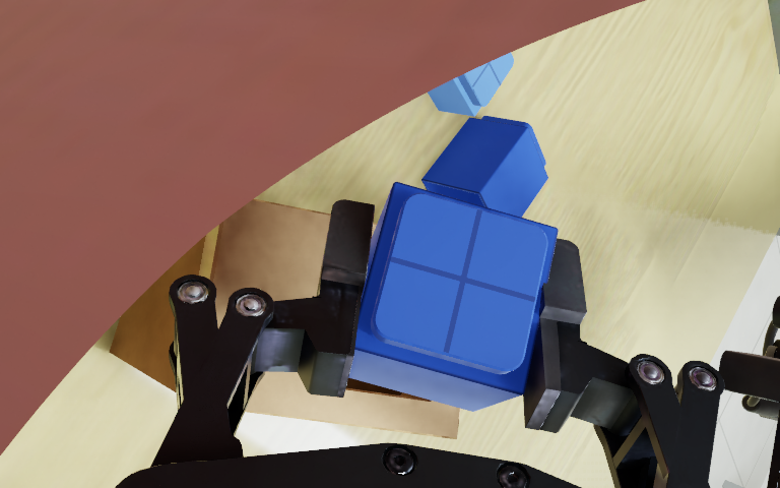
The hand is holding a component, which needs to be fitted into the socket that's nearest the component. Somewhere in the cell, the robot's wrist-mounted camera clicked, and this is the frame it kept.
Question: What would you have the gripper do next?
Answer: Swing the component's back end 9° toward the bottom of the picture and 9° to the far side, pivoting on its leading end. Roll it 8° counterclockwise, as seen from its back end. Then push it straight in.
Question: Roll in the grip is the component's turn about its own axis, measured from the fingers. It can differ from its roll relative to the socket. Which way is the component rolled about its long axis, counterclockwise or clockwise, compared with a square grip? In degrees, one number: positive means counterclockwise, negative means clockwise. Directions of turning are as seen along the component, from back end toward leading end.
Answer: -6
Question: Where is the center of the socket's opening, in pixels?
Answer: [380, 327]
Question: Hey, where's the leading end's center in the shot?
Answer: [422, 322]
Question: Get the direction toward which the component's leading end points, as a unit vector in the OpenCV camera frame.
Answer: [-0.12, 0.26, 0.96]
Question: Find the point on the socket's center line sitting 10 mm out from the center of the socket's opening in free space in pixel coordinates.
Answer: [391, 327]
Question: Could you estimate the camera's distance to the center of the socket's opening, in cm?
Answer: 22.1 cm
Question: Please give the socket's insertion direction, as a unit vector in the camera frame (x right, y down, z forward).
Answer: [-0.29, 0.11, 0.95]
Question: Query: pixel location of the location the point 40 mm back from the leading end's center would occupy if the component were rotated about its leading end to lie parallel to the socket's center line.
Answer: [497, 318]
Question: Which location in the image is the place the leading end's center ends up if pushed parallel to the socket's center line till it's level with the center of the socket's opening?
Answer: [379, 325]
